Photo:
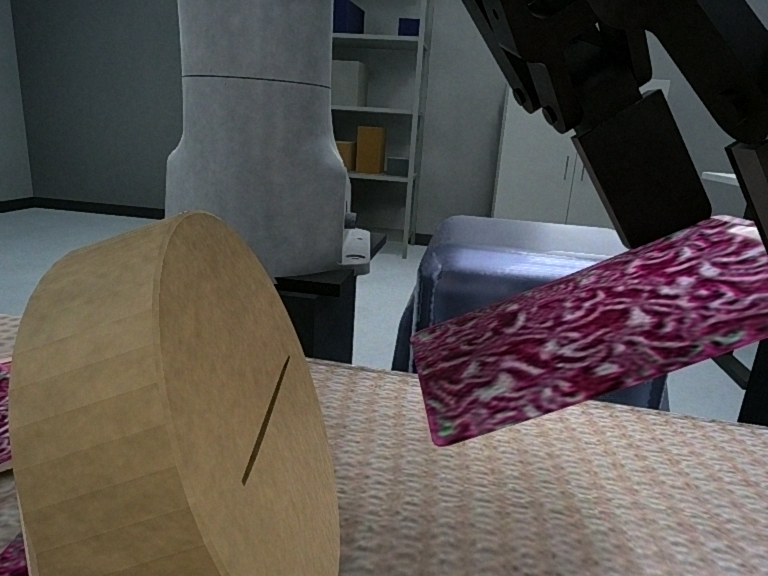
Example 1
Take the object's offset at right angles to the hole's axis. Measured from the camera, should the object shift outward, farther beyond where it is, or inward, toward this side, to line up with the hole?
Inward

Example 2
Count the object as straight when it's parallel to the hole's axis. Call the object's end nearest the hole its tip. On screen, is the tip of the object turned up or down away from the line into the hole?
down

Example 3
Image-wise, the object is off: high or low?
Low
